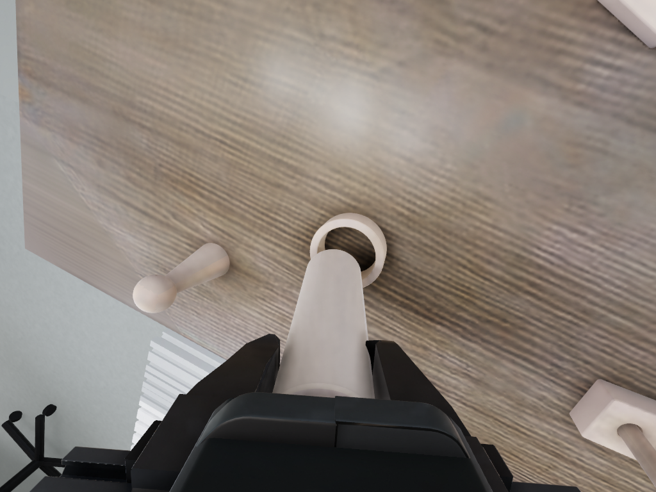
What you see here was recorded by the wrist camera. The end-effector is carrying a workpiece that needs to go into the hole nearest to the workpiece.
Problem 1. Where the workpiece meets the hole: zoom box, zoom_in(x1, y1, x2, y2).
zoom_in(130, 130, 430, 430)
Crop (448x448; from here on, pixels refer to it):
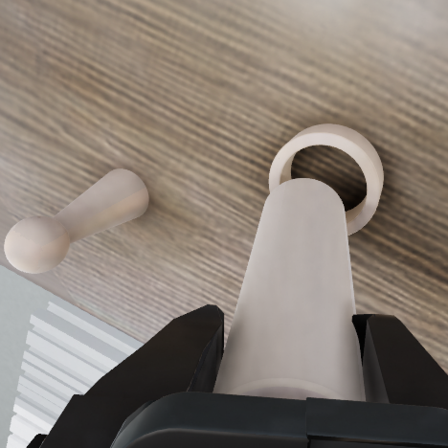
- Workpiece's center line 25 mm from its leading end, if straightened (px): [283, 247]
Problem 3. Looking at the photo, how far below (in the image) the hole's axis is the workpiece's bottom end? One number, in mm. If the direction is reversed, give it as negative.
9.0
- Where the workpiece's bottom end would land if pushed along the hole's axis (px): [307, 209]
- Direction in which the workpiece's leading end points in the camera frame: [0.05, -0.36, 0.93]
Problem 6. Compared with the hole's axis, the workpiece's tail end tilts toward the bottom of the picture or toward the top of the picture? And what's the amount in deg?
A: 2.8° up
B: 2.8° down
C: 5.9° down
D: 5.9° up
B
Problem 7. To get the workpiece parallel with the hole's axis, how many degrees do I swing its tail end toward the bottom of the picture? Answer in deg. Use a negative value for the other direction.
-2.8
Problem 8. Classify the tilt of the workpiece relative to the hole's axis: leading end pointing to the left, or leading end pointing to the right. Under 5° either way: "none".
Left
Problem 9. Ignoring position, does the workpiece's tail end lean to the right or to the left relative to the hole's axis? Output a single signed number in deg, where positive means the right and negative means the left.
12.2
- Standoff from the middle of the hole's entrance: 5.3 mm
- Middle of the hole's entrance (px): [322, 188]
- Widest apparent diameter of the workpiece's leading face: 82 px
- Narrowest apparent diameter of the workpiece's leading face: 73 px
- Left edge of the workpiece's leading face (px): [263, 215]
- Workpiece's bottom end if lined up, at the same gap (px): [319, 193]
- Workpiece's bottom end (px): [303, 215]
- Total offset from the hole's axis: 10.5 mm
